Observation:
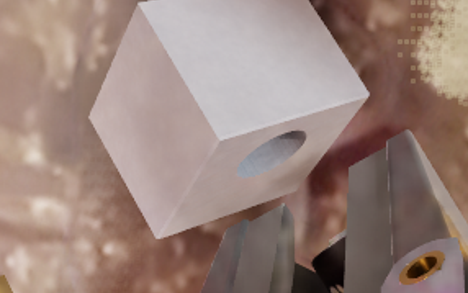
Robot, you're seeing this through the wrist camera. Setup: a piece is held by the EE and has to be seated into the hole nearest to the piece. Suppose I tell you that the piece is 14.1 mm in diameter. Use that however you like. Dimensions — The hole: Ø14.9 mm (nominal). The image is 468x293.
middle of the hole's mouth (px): (271, 154)
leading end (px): (339, 234)
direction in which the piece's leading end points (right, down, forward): [-0.53, -0.83, 0.15]
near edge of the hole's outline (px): (264, 142)
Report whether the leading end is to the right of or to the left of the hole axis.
right
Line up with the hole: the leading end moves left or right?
left
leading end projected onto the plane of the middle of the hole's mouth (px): (281, 140)
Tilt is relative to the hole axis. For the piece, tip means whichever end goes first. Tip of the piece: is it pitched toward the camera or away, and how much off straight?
Toward, 7°
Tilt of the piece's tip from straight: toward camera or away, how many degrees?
Toward, 7°
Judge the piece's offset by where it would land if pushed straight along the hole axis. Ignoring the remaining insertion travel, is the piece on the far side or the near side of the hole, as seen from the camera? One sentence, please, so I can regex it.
It is on the near side.
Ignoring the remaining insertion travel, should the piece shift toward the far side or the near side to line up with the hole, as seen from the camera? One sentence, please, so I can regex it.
It should shift toward the far side.
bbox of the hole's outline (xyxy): [236, 130, 306, 177]
